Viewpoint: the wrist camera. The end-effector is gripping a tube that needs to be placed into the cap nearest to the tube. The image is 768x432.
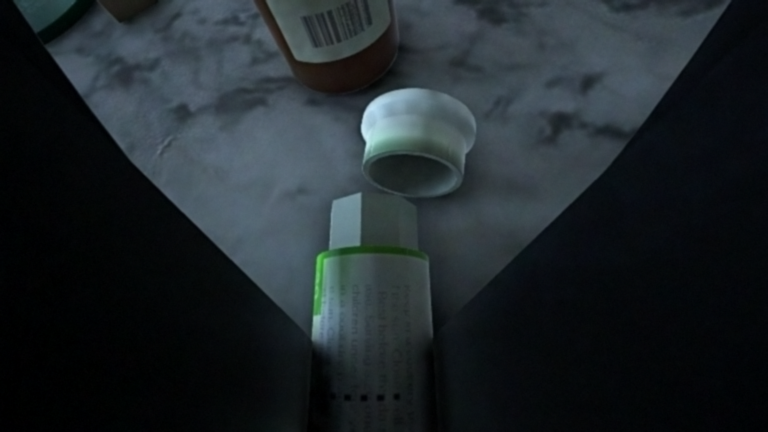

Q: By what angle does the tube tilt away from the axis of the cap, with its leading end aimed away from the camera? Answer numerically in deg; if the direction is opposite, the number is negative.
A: +1

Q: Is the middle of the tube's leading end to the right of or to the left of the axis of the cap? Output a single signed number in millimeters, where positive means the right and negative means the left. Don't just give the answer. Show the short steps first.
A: Leading end at (372,209), cap at (411,177)
Gap along the axis ≈ 11.6 mm
Pushed straight in, it lands at (379,172)
Its miss has a component of 32.8 px to the left
Scale that way ≈ 3.47 px/mm
Offset = 32.8 / 3.47 = 9.5 mm
Answer: -9.5

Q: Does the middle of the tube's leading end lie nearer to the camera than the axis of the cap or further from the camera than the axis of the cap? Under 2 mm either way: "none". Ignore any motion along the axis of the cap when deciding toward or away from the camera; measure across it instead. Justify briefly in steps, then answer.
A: Leading end at (372,209), cap at (411,177)
Gap along the axis ≈ 11.6 mm
Pushed straight in, it lands at (379,172)
Its miss has a component of 0.1 px nearer to the camera
Scale that way ≈ 1.57 px/mm
Offset = 0.1 / 1.57 = 0.1 mm
Answer: none

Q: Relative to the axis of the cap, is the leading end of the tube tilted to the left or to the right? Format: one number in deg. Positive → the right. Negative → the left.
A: -9
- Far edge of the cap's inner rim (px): (407,194)
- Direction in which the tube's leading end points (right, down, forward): [-0.01, -0.94, 0.34]
